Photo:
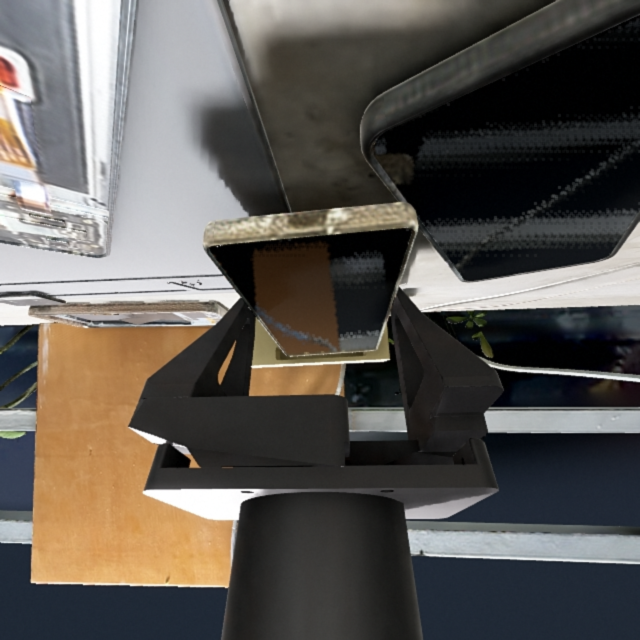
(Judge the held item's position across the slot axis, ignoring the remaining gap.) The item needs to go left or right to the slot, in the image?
Left

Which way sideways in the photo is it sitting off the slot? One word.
right

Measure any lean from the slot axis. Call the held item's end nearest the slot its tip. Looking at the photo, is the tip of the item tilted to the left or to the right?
To the right.

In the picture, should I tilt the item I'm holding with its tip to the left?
Yes

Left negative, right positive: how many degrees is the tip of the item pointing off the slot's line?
3°

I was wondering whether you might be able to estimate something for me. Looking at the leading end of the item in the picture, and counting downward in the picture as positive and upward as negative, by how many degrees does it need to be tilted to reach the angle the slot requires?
-10°

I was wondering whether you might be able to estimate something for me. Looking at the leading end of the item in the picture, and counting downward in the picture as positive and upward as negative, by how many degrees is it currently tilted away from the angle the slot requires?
+10°

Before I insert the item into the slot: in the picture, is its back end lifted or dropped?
Lifted

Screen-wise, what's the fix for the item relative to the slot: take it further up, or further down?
Take it further down on the screen.

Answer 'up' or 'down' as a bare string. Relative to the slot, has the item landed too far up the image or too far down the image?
up
